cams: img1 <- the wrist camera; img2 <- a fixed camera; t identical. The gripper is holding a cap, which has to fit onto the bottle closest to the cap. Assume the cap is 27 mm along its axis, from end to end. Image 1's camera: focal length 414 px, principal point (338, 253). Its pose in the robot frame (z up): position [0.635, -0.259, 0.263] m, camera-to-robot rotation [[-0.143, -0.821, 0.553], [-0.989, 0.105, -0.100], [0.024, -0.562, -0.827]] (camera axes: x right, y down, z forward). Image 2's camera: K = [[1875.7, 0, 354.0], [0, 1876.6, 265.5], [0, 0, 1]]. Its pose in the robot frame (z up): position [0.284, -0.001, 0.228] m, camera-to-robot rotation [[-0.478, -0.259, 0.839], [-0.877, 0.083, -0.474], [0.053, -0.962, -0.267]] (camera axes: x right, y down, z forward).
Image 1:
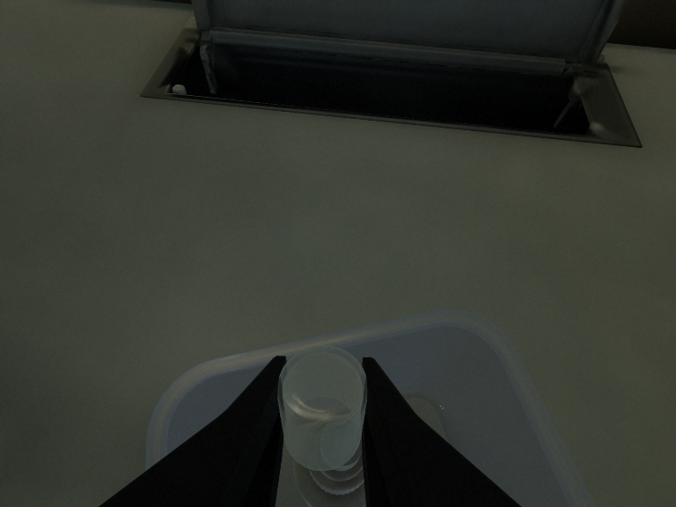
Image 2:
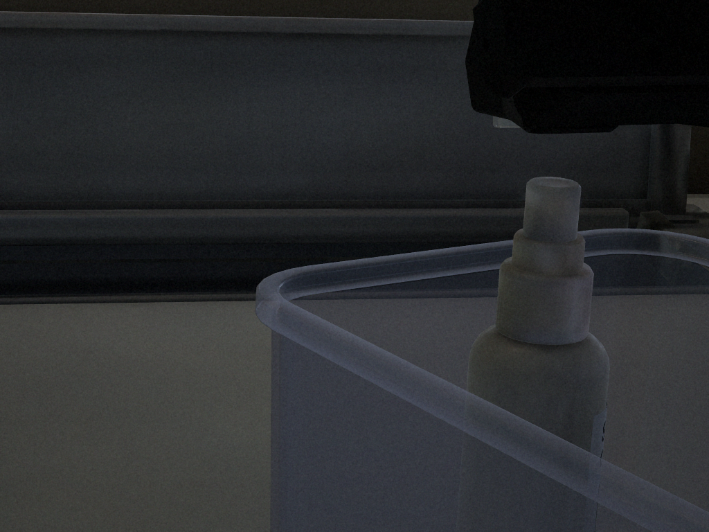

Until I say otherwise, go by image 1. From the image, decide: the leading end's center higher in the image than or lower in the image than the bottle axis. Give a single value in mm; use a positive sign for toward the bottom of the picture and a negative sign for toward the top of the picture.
-0.2
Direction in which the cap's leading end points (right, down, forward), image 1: [-0.03, 0.71, 0.70]
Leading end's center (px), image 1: (322, 430)
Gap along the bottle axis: 14.0 mm
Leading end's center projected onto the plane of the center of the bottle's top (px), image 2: (532, 182)
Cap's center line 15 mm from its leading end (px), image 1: (322, 405)
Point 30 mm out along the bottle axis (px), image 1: (346, 417)
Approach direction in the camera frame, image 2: [-0.05, 0.96, 0.27]
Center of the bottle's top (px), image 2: (554, 182)
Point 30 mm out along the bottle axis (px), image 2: (564, 62)
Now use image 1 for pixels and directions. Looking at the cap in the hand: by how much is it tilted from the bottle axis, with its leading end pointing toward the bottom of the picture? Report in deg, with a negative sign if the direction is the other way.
11
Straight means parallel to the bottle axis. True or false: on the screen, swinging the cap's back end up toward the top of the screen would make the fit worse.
True
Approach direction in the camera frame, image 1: [-0.02, 0.56, 0.83]
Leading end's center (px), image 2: (536, 127)
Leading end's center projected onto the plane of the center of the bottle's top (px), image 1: (322, 439)
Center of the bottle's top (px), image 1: (342, 440)
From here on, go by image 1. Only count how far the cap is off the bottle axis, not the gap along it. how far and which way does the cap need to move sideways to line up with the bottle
5.9 mm right
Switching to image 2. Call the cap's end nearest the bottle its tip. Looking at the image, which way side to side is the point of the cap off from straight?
Right
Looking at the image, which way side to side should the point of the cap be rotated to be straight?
Left
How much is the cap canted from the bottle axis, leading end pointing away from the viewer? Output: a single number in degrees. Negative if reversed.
-10
